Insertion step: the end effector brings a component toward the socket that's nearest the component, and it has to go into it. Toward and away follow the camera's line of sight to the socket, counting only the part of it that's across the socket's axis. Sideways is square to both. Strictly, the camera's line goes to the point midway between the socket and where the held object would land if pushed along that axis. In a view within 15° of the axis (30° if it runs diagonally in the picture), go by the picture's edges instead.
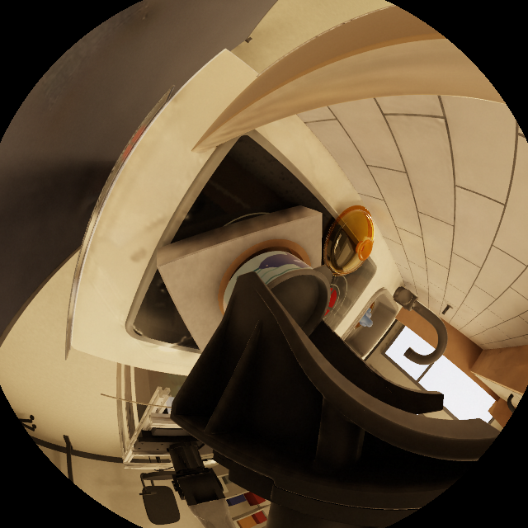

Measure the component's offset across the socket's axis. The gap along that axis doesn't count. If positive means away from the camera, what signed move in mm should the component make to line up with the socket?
+6 mm

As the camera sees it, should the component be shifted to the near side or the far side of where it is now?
the far side
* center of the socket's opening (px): (269, 289)
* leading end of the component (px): (267, 294)
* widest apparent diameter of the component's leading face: 92 px
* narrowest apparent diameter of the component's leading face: 66 px
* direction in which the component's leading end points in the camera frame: [-0.47, -0.42, 0.78]
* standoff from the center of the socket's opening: 8 mm
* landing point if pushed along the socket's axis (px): (262, 288)
